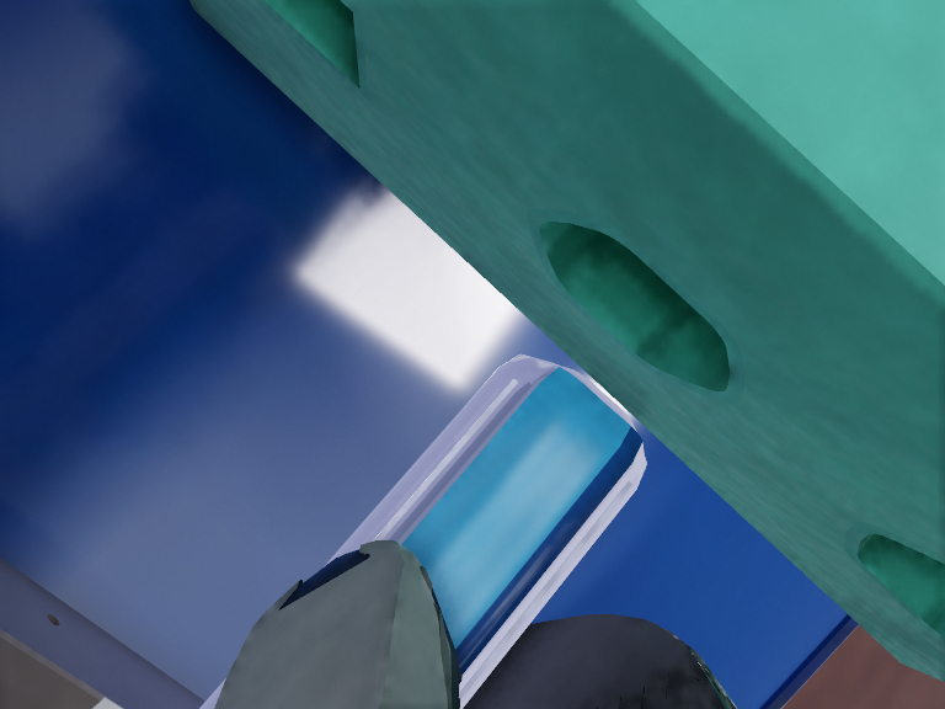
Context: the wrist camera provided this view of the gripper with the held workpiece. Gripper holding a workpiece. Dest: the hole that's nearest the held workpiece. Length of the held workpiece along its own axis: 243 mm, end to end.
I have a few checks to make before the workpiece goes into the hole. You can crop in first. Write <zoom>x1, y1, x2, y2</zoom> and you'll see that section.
<zoom>395, 159, 945, 709</zoom>
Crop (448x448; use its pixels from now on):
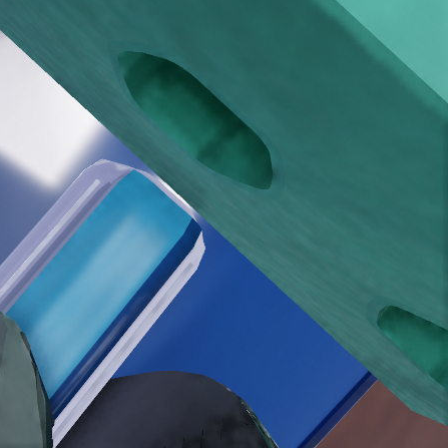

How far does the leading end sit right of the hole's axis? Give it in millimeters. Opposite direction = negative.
3.7

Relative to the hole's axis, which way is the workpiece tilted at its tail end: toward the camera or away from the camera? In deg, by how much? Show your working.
Leading end at (159,195)
30 mm back along its center line: (33,347)
If it were straight, that would be at (29,342)
The difference has a component of 1.4 px toward the camera
At about 0.59 px/mm, that's 1.4 / 0.59 = 2.4 mm
Its tail end leans asin(2.4 / 30) = 5° that way, so its leading end points away from the camera
So: Toward, 5°

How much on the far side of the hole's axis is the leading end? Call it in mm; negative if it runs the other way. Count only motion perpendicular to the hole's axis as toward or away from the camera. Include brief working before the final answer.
Leading end at (159,195), hole at (192,121)
Gap along the axis ≈ 9.0 mm
Pushed straight in, it lands at (196,154)
Its miss has a component of 22.1 px away from the camera
Scale that way ≈ 1.92 px/mm
Offset = 22.1 / 1.92 = 11.5 mm
So: 11.5

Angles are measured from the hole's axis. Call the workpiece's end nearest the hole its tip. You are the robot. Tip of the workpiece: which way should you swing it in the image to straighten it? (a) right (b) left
a

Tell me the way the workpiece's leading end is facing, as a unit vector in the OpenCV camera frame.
[0.65, -0.73, 0.22]

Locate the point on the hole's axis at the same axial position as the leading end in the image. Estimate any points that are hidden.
(151,167)

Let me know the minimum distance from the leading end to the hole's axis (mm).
12.1 mm
